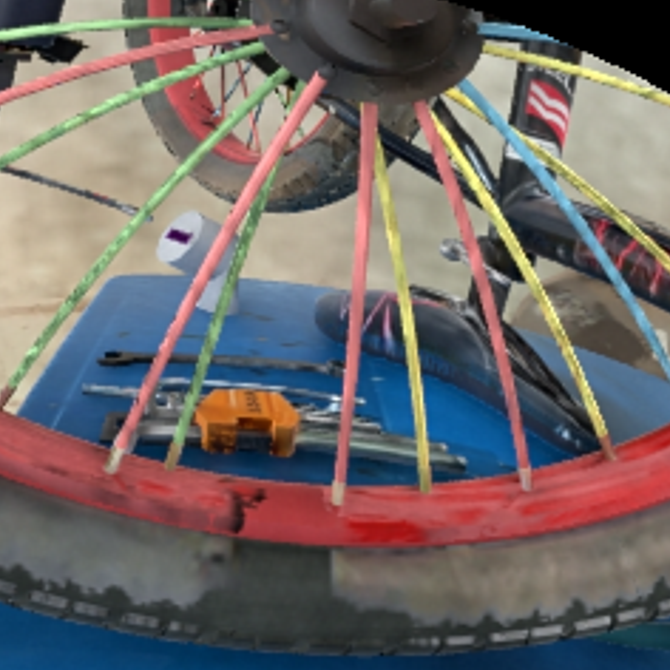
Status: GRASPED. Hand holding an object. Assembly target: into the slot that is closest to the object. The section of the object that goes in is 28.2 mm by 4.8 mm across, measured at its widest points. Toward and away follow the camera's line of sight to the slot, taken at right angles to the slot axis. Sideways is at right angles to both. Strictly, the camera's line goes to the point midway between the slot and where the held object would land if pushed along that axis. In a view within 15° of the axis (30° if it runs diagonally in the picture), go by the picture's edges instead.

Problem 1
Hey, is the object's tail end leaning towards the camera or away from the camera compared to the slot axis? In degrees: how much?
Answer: Towards, 1 degree
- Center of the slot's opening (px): (178, 236)
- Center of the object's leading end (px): (149, 217)
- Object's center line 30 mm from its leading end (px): (114, 203)
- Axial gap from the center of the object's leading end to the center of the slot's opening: 29.7 mm
